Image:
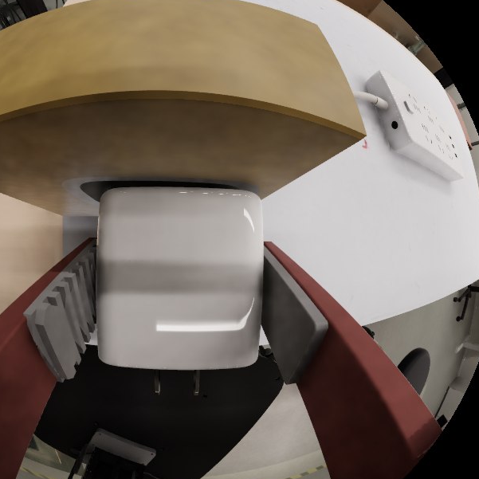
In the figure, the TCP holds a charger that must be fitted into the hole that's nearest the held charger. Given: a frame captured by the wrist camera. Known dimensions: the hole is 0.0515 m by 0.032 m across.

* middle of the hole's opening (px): (160, 195)
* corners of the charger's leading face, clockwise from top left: (95, 185), (267, 189), (240, 211), (119, 209)
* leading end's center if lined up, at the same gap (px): (160, 202)
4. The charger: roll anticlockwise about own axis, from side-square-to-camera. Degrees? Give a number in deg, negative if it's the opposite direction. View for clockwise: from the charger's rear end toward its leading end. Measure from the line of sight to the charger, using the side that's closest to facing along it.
-0.9
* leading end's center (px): (180, 199)
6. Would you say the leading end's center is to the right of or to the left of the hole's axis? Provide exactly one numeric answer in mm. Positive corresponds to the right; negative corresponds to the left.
6.8
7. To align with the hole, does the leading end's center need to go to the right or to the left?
left
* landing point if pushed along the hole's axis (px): (180, 192)
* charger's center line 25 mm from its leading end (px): (179, 279)
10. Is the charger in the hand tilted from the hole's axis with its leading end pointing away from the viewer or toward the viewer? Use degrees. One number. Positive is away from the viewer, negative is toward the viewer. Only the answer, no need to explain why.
2.8
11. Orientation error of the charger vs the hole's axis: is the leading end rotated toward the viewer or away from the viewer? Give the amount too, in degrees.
2.8° away
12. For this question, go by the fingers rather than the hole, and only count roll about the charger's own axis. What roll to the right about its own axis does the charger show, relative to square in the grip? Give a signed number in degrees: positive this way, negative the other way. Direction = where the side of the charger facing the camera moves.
0.6
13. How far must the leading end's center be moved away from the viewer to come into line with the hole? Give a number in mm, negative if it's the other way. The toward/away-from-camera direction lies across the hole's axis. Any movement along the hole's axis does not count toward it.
5.6
